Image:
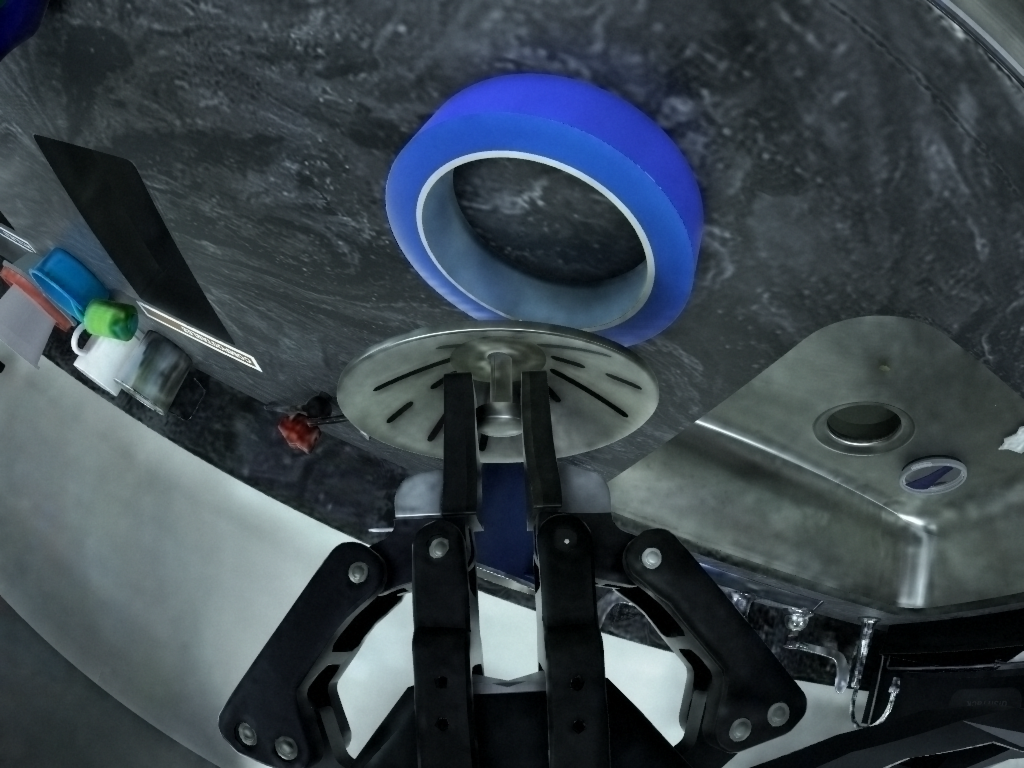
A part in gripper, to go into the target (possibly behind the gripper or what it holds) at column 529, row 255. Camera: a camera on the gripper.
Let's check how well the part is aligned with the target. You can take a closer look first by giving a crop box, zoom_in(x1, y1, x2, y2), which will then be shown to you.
zoom_in(280, 20, 780, 520)
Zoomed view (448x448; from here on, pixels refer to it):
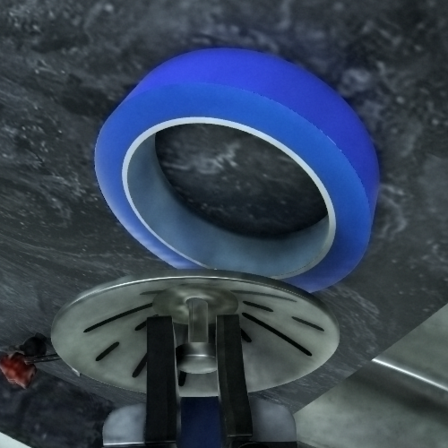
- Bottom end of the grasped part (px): (194,301)
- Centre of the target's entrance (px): (223,210)
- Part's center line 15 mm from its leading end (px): (195,344)
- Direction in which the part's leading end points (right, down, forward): [-0.02, -0.90, 0.44]
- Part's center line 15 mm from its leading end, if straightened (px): (177,341)
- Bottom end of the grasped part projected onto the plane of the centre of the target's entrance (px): (233,213)
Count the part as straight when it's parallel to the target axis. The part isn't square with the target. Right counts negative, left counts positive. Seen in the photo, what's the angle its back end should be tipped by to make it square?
20°
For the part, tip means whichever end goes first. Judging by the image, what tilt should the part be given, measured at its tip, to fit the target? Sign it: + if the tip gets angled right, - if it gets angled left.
20°
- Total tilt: 21°
